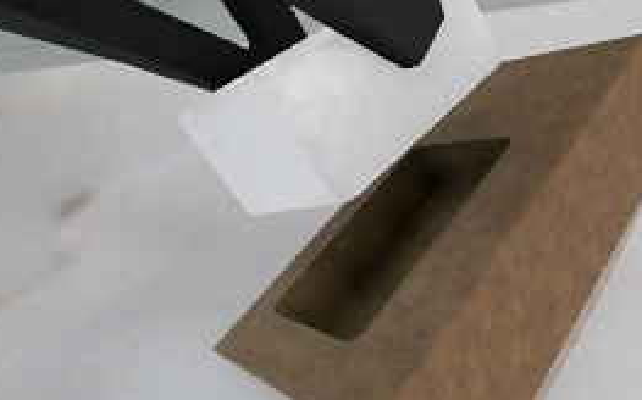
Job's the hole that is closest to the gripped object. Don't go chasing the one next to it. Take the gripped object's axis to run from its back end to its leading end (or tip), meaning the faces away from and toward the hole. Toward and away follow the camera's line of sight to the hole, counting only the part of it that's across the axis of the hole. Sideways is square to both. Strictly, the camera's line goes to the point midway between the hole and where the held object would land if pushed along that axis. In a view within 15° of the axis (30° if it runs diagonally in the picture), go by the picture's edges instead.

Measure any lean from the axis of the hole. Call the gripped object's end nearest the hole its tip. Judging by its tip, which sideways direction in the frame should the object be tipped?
Right
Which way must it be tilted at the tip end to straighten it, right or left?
right
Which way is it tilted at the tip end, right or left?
left
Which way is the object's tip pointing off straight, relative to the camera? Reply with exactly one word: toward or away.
toward
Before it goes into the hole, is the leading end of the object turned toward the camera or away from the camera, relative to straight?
toward
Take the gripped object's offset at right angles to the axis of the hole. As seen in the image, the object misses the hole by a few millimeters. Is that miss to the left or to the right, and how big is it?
To the right, 10.5 mm
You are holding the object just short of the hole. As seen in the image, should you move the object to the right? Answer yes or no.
No
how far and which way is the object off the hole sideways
10.5 mm right
